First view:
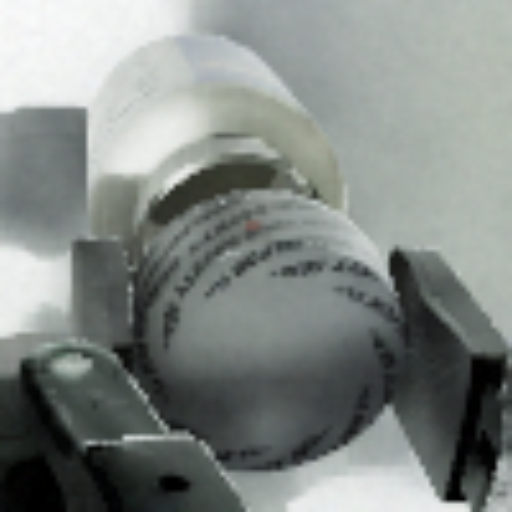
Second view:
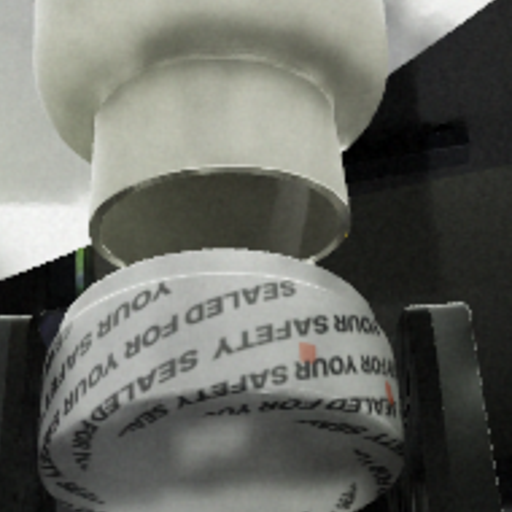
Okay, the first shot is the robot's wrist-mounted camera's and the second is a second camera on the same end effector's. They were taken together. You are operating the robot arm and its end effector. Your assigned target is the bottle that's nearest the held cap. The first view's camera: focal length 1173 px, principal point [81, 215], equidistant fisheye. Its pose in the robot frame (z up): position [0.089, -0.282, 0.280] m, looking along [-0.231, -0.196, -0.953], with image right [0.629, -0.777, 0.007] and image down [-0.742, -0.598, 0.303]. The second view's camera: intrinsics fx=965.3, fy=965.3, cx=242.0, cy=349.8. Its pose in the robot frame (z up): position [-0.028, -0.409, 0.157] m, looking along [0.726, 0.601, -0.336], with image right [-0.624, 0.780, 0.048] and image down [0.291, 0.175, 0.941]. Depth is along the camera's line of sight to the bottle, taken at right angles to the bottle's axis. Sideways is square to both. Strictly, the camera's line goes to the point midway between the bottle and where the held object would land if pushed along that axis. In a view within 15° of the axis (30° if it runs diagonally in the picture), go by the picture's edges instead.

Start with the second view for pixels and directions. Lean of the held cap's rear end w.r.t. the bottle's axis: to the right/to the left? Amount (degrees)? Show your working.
Leading end at [218, 342]
10 mm back along its center line: [221, 418]
If it were straight, that would be at [222, 424]
The difference has a component of 0.7 px to the left
At about 8.82 px/mm, that's 0.7 / 8.82 = 0.1 mm
Its rear end leans asin(0.1 / 10) = 1° that way, so its leading end points to the right
=> left, 1°
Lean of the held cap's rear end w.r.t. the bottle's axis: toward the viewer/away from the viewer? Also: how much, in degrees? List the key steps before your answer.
Leading end at [218, 342]
10 mm back along its center line: [221, 418]
If it were straight, that would be at [222, 424]
The difference has a component of 4.7 px toward the viewer
At about 2.36 px/mm, that's 4.7 / 2.36 = 2.0 mm
Its rear end leans asin(2.0 / 10) = 12° that way, so its leading end points away from the viewer
=> toward, 12°
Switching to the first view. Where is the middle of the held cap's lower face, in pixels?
[253, 297]
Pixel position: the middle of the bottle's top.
[235, 252]
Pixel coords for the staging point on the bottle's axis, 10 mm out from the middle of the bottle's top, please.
[244, 274]
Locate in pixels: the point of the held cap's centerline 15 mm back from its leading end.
[267, 356]
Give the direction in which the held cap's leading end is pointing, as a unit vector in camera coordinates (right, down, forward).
[-0.01, -0.49, 0.87]
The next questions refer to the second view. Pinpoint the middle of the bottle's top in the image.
[220, 234]
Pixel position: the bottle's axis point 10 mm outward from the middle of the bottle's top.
[223, 308]
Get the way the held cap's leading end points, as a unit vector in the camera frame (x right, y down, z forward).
[-0.04, -0.86, 0.52]
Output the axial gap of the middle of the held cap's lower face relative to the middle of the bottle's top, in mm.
15.0 mm
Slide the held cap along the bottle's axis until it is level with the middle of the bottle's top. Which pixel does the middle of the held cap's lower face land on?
[213, 228]
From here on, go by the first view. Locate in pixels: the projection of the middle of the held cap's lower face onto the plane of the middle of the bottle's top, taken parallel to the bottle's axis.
[239, 263]
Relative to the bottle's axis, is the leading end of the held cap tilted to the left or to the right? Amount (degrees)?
right, 4°
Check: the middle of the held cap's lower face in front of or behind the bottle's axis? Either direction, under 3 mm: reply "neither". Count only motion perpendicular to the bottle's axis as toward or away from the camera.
neither
